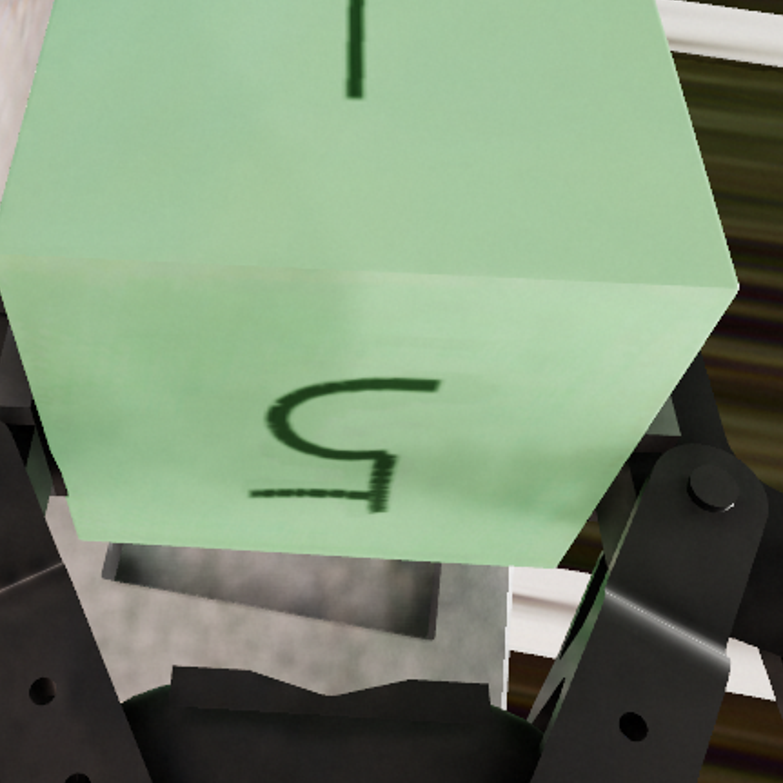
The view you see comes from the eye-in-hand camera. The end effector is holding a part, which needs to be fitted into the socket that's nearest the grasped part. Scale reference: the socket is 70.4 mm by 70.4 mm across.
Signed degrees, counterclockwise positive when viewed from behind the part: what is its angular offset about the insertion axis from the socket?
+7

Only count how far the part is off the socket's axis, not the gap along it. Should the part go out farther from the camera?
Yes

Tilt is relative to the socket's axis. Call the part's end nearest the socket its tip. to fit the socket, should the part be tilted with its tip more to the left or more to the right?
right

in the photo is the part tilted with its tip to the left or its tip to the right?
left

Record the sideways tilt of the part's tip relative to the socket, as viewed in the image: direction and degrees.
Left, 2°

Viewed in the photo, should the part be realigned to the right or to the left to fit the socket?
Left

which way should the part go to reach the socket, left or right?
left

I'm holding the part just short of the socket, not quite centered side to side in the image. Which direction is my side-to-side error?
Rightward.

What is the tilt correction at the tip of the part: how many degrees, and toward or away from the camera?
8° away from the camera

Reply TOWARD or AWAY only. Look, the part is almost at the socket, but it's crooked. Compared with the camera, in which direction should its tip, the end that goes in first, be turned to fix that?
AWAY

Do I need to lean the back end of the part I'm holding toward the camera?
Yes.
